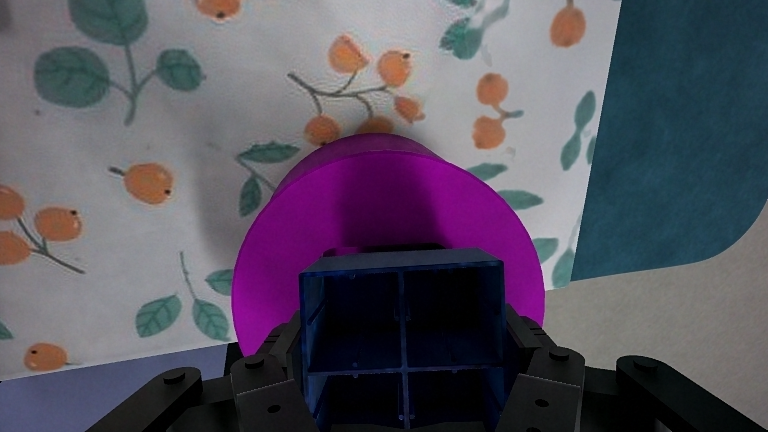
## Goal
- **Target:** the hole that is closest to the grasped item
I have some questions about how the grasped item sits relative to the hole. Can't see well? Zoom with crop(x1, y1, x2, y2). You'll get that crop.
crop(220, 152, 500, 432)
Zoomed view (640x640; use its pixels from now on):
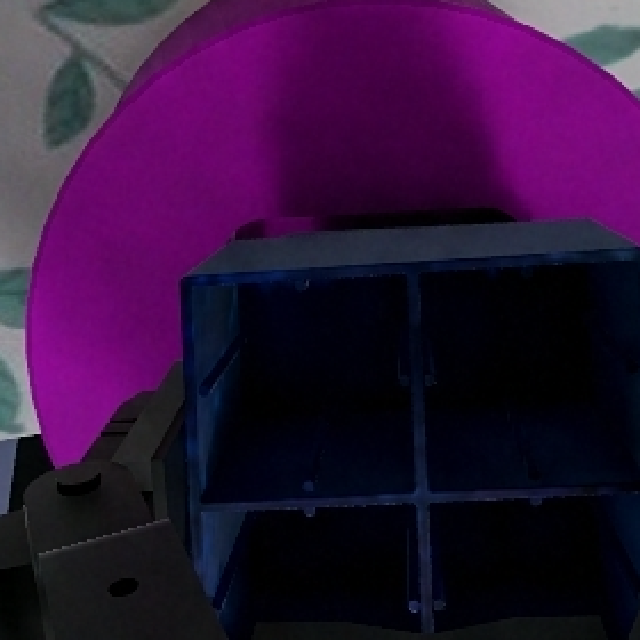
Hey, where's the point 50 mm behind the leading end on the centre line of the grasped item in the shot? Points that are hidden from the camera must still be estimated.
[420, 483]
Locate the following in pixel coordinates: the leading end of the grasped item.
[415, 379]
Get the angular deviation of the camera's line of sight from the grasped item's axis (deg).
16.0°
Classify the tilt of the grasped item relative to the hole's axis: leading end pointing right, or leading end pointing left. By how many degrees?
Right, 0.3°
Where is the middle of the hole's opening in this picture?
[381, 360]
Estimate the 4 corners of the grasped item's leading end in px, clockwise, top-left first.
[255, 233], [561, 219], [574, 524], [271, 535]
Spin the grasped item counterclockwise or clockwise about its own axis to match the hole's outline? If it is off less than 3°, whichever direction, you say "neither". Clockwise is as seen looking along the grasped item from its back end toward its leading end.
neither
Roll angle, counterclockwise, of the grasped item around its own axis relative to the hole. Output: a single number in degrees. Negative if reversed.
-0.6
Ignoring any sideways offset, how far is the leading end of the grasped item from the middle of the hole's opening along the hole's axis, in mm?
8.2 mm
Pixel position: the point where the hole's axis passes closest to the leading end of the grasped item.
[380, 377]
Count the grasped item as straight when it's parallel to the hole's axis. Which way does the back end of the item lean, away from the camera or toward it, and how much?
Toward the camera, 8.0 degrees.
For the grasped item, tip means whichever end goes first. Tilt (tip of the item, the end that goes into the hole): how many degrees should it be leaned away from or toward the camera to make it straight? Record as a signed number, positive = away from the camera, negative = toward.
-8.0°
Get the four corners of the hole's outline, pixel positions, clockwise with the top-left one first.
[218, 221], [526, 204], [537, 492], [245, 505]
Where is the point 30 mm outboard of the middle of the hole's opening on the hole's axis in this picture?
[378, 431]
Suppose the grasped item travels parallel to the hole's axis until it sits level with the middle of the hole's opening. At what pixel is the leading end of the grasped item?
[414, 361]
